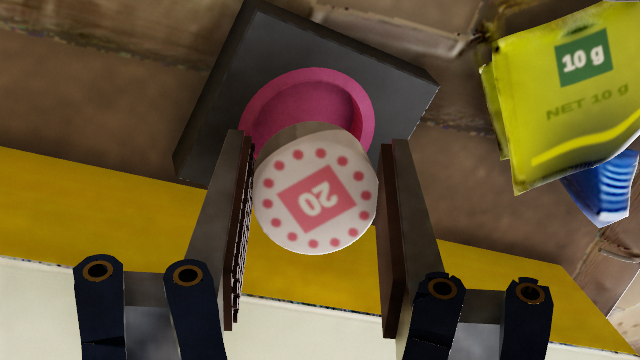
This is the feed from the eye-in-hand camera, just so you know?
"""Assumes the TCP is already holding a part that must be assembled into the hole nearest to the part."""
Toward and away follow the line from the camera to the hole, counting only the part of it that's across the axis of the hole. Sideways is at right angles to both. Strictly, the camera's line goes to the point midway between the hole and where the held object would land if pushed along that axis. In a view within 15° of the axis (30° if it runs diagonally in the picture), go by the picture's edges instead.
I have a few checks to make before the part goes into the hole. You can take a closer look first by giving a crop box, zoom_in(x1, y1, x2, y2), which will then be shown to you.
zoom_in(170, 50, 450, 330)
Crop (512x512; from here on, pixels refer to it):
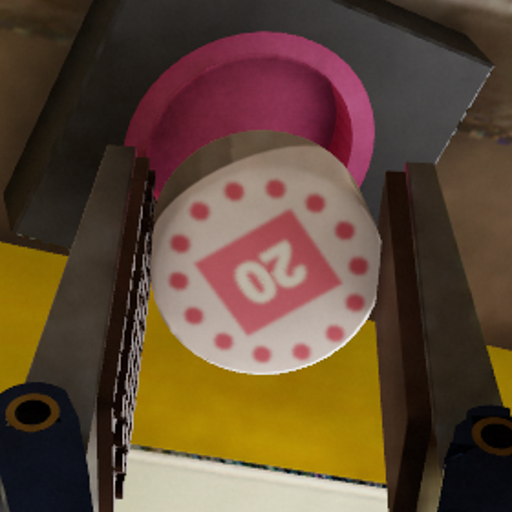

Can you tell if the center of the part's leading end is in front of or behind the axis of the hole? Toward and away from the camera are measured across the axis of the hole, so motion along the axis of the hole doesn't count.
behind

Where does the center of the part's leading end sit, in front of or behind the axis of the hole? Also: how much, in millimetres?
2 mm behind

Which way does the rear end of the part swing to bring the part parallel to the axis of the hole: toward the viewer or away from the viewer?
away

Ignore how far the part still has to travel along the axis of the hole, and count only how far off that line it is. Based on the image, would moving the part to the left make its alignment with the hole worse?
Yes

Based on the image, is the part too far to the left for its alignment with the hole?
Yes

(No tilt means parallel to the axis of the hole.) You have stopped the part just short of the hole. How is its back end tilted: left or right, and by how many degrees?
Left, 5°
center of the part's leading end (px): [259, 233]
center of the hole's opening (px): [251, 152]
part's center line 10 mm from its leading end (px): [265, 258]
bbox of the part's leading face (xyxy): [151, 130, 366, 330]
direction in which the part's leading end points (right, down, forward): [-0.09, -0.38, 0.92]
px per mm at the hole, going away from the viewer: 5.0
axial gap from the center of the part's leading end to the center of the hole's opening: 20 mm
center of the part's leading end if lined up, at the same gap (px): [282, 211]
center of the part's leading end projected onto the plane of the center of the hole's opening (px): [230, 173]
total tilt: 14°
